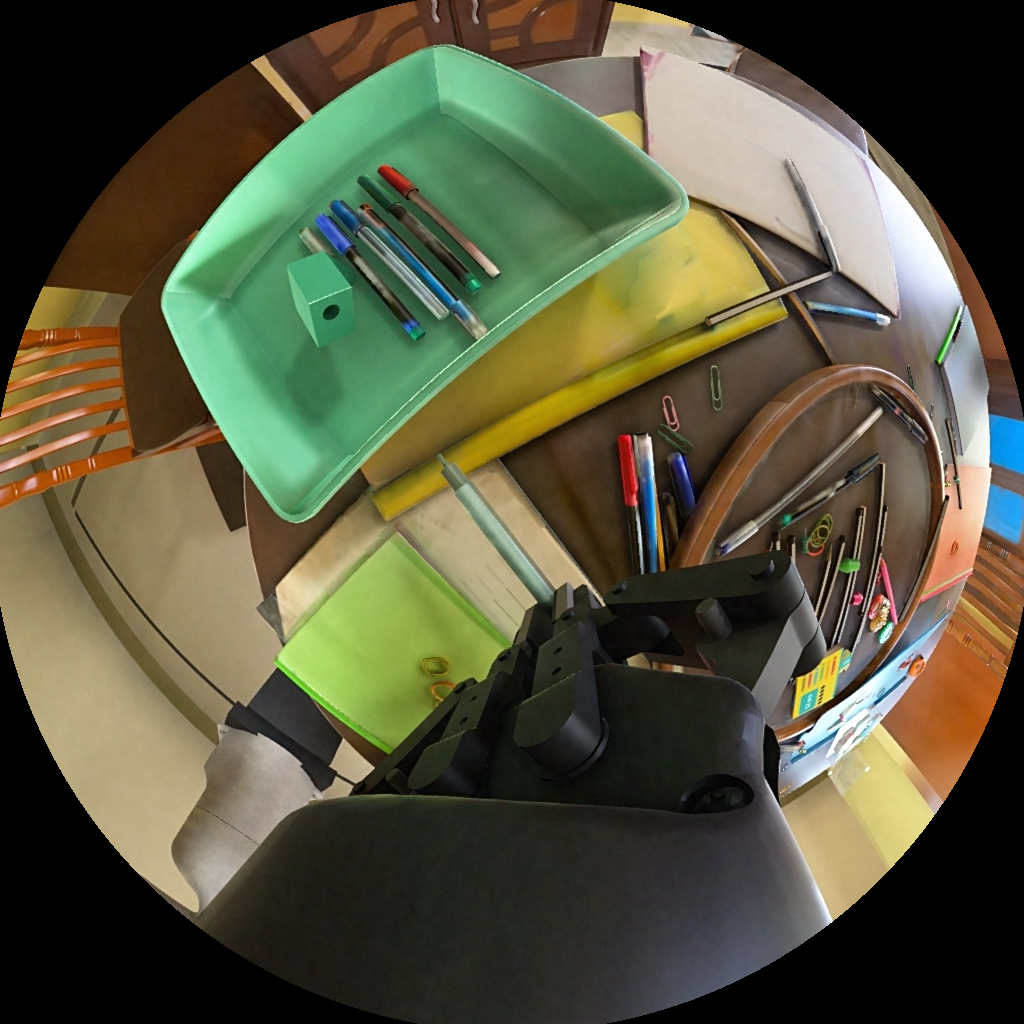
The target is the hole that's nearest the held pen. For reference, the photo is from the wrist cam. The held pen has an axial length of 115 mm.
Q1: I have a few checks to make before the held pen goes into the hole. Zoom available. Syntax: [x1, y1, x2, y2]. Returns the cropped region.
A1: [240, 300, 510, 570]
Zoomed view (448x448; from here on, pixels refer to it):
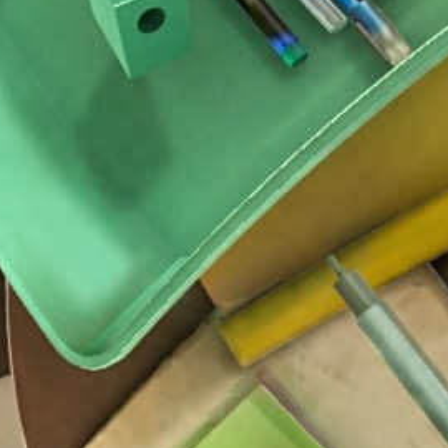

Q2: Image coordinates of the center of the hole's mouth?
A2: (151, 20)

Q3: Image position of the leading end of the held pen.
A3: (328, 256)

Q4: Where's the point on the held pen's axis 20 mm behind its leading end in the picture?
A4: (373, 316)

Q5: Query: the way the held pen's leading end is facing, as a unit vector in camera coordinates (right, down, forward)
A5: [-0.61, -0.79, 0.02]

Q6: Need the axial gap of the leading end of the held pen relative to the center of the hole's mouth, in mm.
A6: 101.5 mm

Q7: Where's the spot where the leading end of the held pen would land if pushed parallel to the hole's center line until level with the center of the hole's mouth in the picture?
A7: (169, 27)

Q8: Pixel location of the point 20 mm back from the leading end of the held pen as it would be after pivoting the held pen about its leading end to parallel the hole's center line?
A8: (371, 316)

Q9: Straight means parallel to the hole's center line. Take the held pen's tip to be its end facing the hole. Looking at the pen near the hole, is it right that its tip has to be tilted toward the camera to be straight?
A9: No

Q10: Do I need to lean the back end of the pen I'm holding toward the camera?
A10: Yes.

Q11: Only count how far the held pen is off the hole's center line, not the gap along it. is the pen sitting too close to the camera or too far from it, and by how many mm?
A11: too far from the camera, 7.9 mm

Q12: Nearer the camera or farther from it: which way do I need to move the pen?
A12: Nearer the camera.

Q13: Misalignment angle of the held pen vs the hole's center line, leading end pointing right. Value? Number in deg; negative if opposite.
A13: -1.4
